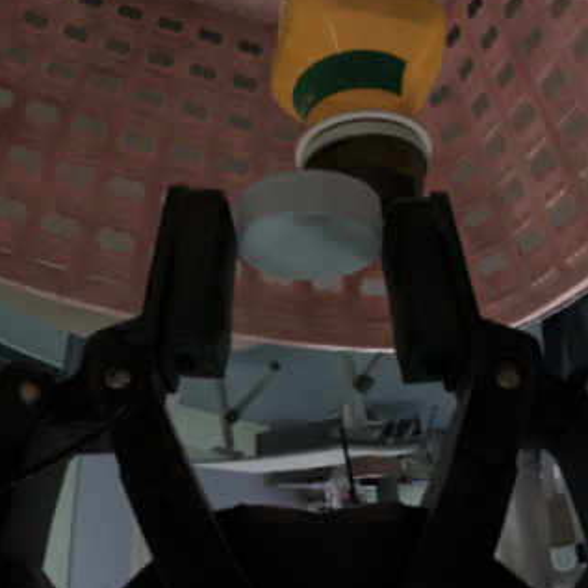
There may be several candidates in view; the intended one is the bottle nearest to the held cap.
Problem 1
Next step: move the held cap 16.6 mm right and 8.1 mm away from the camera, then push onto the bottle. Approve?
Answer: Yes. It's already straight, so go ahead.
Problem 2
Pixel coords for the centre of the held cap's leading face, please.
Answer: (308, 210)
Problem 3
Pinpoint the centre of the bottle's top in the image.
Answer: (367, 197)
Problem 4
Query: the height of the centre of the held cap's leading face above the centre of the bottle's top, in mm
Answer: 8.6
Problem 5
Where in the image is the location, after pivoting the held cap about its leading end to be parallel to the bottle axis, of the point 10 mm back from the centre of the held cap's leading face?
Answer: (309, 242)
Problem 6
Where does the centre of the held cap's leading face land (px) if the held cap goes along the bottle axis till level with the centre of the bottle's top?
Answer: (308, 184)
